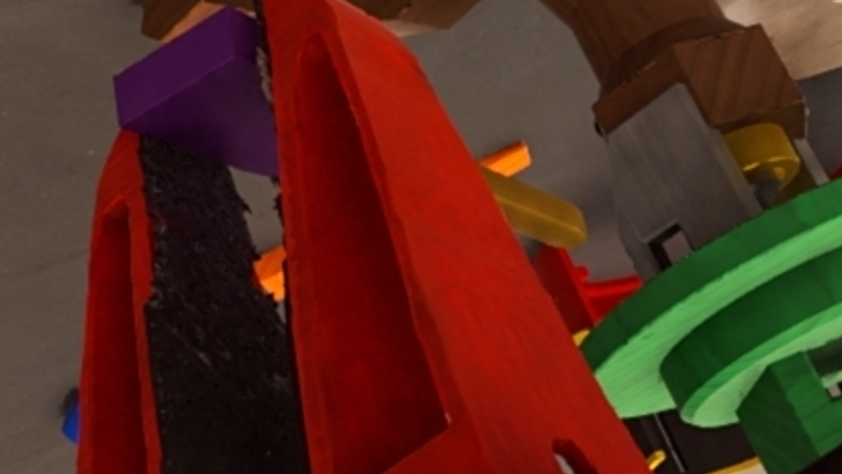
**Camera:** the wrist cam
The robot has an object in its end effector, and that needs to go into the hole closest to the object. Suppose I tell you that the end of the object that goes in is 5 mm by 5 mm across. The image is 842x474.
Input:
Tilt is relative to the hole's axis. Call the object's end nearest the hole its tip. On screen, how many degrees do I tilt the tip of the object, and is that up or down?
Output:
11°, up
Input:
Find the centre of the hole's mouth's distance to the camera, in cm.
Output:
23.0 cm
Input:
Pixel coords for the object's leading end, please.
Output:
(576, 230)
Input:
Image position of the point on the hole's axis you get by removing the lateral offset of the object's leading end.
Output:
(573, 248)
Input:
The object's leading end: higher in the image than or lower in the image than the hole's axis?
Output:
Higher
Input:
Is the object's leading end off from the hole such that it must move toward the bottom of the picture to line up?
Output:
Yes
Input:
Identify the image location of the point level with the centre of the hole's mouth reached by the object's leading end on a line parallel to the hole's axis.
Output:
(672, 233)
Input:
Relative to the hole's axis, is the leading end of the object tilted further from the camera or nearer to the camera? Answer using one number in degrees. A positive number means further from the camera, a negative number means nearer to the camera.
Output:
3
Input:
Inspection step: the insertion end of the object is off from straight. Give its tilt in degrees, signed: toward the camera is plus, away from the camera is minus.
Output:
-3°
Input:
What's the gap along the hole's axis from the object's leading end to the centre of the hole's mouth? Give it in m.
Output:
0.0236 m
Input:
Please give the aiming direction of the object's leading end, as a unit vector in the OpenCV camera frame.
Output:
[0.60, 0.27, 0.75]
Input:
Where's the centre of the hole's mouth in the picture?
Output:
(669, 250)
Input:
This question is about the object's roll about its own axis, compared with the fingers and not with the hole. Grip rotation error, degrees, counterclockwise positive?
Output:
-12°
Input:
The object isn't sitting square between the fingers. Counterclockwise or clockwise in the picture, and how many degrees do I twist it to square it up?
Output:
Counterclockwise, 12°
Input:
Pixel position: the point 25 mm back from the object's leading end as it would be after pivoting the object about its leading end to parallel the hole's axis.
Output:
(455, 226)
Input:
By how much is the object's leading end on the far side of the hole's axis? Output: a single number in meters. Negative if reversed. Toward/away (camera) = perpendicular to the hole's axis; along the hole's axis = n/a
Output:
-0.0005
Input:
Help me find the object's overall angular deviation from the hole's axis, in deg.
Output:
11
